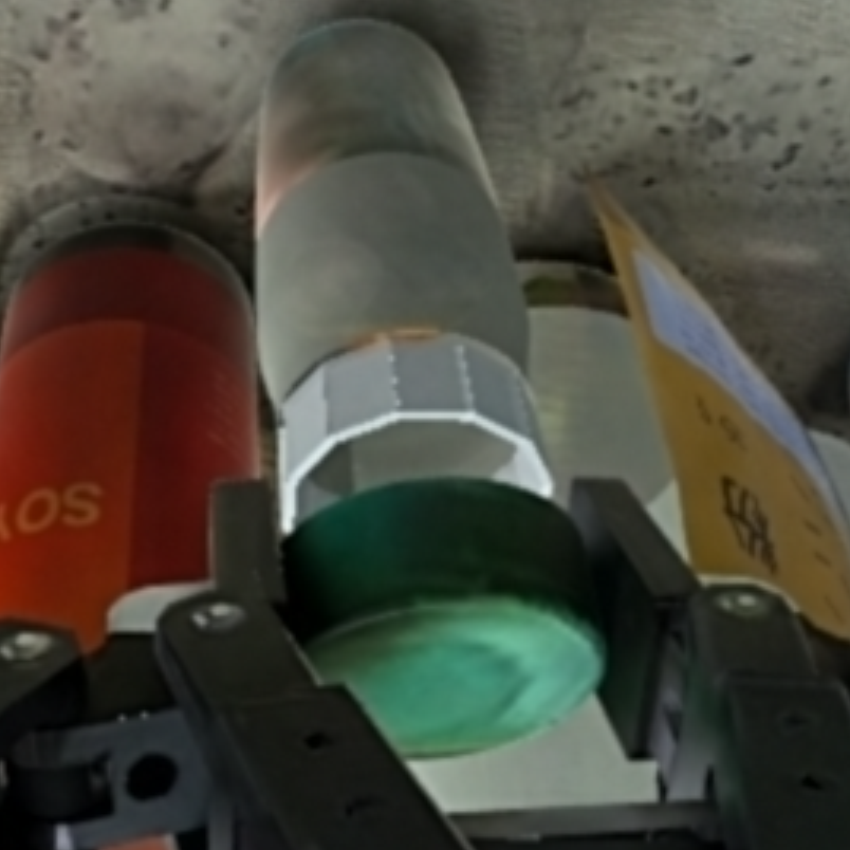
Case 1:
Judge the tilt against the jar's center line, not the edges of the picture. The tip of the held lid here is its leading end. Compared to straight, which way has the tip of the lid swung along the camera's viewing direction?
Toward the camera
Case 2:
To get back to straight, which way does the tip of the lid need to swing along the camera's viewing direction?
Away from the camera
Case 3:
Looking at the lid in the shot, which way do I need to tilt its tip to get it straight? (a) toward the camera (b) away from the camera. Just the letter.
b
